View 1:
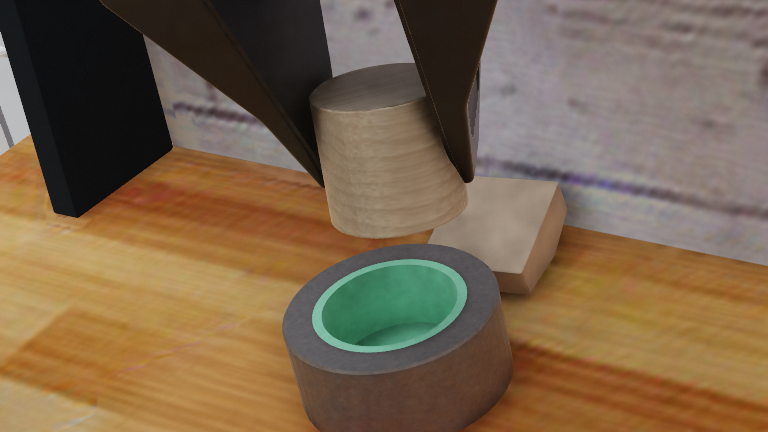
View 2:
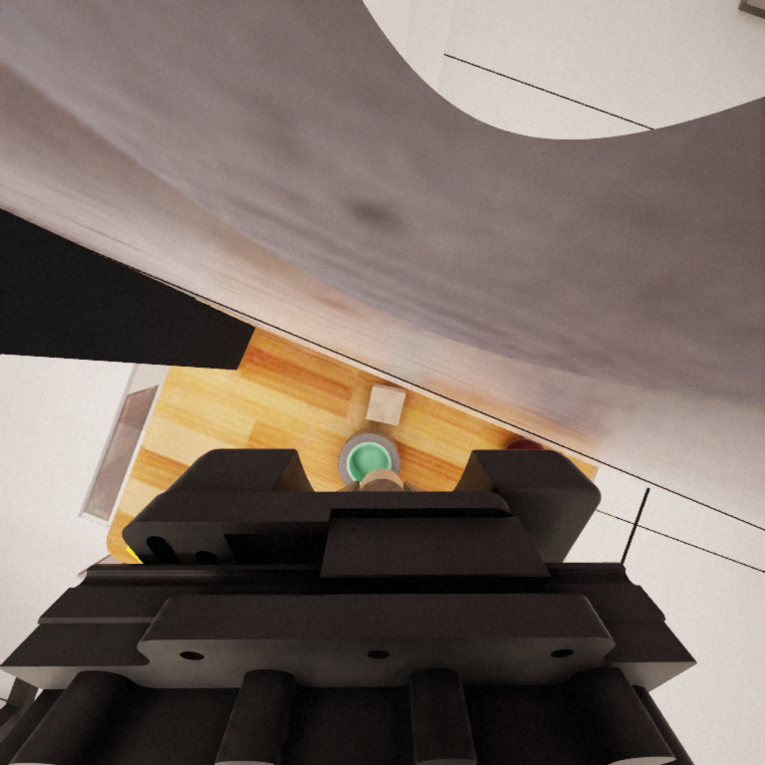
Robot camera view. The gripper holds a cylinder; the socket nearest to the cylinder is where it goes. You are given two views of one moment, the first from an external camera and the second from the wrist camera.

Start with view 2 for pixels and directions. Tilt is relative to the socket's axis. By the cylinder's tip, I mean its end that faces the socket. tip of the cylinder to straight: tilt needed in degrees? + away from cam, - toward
-9°
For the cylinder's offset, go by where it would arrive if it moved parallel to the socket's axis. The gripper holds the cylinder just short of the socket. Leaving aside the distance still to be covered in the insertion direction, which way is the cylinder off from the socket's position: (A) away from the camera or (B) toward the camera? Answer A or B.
A
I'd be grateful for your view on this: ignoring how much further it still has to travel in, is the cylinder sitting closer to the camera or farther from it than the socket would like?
farther
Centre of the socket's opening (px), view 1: (389, 304)
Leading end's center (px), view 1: (399, 210)
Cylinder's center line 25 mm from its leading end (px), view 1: (382, 103)
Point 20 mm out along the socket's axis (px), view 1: (372, 233)
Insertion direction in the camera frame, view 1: [0.20, 0.84, 0.51]
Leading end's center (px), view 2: (381, 491)
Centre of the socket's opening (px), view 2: (368, 464)
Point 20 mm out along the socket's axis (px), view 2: (367, 473)
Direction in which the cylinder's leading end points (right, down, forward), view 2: [0.00, 0.16, 0.99]
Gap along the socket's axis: 31 mm
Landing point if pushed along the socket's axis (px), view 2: (381, 473)
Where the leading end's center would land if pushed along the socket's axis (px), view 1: (425, 322)
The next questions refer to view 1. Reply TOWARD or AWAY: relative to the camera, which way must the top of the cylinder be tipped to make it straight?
TOWARD
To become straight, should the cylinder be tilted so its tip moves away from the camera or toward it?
It should be tilted so its tip moves away from the camera.
